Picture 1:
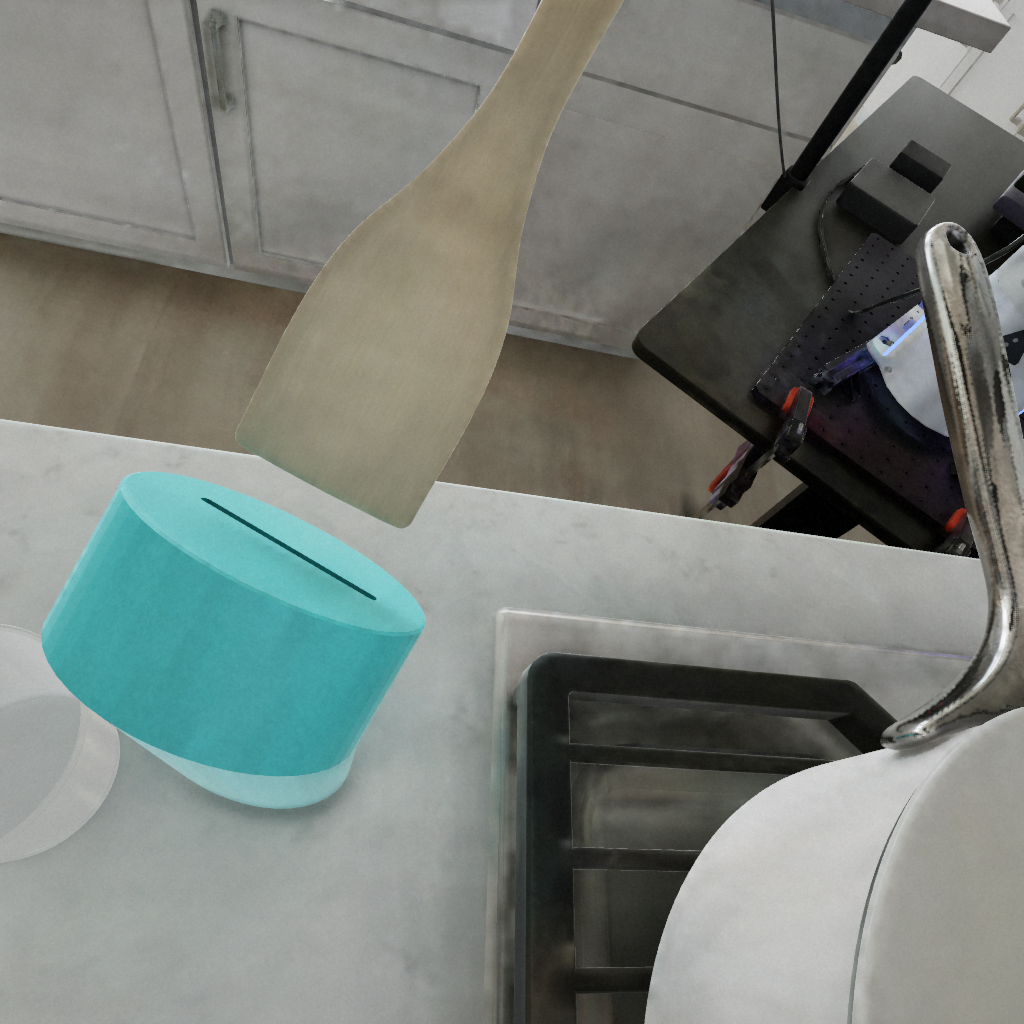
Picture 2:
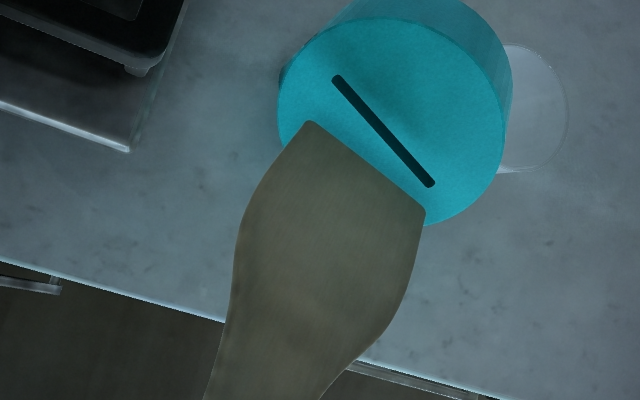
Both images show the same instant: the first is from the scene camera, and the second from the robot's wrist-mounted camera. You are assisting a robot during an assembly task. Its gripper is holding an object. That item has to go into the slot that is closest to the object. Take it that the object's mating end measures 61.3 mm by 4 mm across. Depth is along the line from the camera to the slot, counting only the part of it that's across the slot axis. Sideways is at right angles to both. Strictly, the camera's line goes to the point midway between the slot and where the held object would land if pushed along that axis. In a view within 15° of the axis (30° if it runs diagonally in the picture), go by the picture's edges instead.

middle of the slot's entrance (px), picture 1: (288, 548)
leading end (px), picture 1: (319, 489)
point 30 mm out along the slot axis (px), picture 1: (336, 463)
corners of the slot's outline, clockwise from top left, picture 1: (198, 497), (206, 497), (378, 598), (374, 601)
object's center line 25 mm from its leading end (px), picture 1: (357, 419)
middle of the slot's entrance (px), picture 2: (384, 132)
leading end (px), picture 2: (368, 164)
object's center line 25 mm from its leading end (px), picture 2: (351, 198)
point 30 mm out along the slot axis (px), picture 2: (365, 168)
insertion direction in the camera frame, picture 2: [0.31, -0.53, 0.79]
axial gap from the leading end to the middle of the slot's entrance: 19.8 mm
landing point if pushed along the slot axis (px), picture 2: (380, 142)
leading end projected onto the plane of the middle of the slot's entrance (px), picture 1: (288, 544)

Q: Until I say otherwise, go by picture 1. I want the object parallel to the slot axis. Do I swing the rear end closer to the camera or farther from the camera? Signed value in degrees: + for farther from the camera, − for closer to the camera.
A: 0.0

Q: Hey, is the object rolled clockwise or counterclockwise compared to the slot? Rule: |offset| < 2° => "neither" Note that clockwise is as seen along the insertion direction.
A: counterclockwise

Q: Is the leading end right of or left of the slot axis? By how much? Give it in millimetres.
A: 0.7 mm left

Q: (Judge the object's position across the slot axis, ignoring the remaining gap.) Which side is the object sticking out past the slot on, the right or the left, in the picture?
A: left

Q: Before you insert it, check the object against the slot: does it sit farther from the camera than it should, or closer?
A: Farther
